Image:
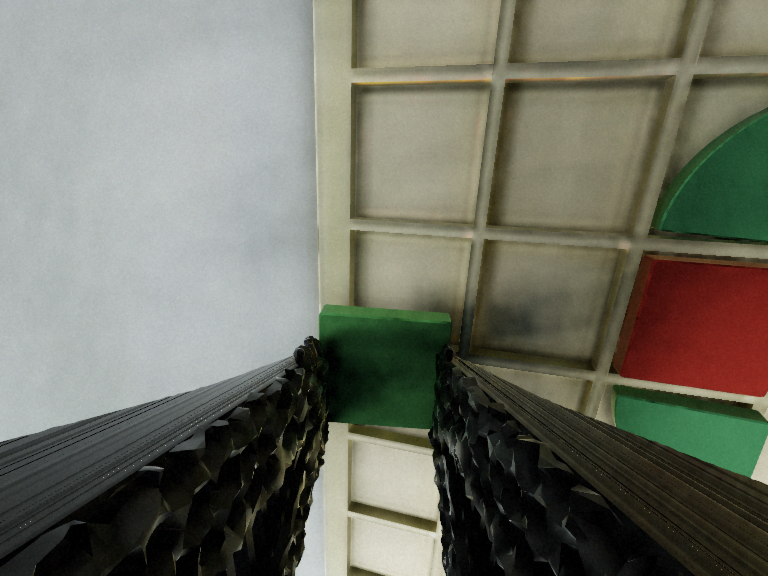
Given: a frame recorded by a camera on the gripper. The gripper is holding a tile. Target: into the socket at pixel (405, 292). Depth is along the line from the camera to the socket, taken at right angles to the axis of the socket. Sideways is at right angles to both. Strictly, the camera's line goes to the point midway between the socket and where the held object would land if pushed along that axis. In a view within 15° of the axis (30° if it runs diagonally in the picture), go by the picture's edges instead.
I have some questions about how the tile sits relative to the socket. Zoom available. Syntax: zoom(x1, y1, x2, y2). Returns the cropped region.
zoom(220, 170, 540, 490)
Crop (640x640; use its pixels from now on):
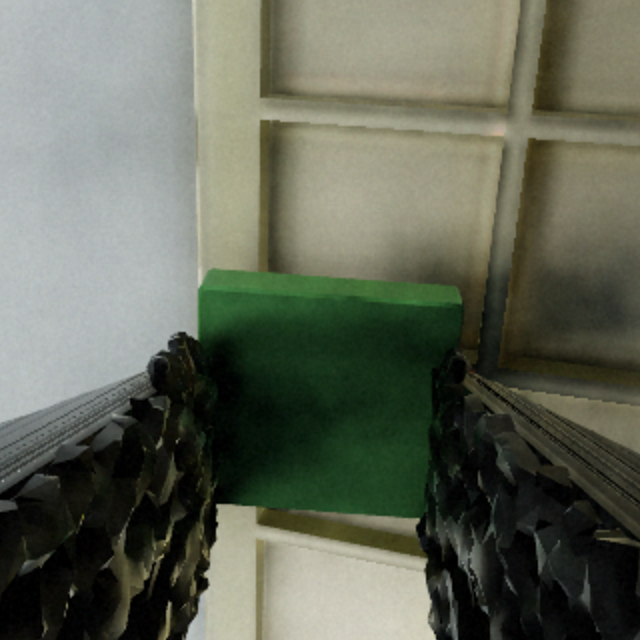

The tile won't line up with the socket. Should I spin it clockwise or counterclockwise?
Spin it 2° counterclockwise.

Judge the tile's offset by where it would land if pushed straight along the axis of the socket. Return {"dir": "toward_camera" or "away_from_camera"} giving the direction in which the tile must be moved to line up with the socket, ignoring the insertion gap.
{"dir": "toward_camera"}

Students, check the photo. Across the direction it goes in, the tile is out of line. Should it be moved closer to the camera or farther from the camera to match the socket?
Closer

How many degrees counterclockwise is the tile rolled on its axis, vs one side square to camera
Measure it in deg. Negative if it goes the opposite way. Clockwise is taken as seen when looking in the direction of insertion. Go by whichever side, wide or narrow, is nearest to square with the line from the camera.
0

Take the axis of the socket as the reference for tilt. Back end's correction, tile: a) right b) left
b

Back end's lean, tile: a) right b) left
a
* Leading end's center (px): (324, 385)
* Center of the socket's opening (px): (370, 244)
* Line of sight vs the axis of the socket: 22 deg
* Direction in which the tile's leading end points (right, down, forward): [0.03, -0.34, 0.94]
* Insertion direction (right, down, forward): [0.24, -0.31, 0.92]
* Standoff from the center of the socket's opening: 11 mm
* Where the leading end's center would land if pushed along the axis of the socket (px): (347, 339)
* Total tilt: 12 deg
